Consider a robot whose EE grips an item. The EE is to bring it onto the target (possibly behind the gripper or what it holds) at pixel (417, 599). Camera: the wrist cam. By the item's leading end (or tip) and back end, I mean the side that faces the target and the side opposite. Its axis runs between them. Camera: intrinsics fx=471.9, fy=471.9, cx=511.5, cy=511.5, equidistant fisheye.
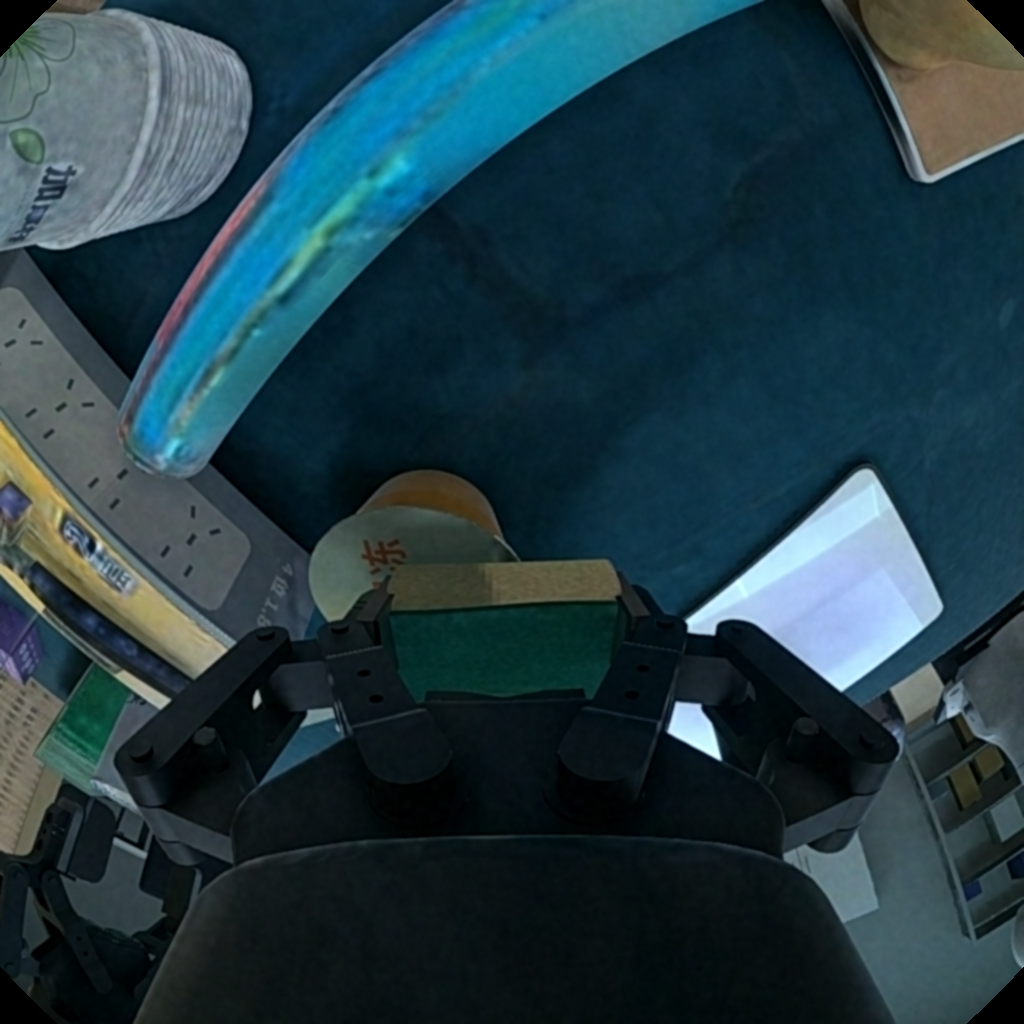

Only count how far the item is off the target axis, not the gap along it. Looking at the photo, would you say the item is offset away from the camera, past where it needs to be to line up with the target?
Yes

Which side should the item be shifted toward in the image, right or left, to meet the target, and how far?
Left, 36.8 mm

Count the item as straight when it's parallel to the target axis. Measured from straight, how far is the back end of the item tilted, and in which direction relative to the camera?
12°, toward the camera

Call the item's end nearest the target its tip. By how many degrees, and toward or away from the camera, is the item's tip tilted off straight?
12 degrees, away from the camera.

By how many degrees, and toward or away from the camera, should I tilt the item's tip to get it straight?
12 degrees, toward the camera.
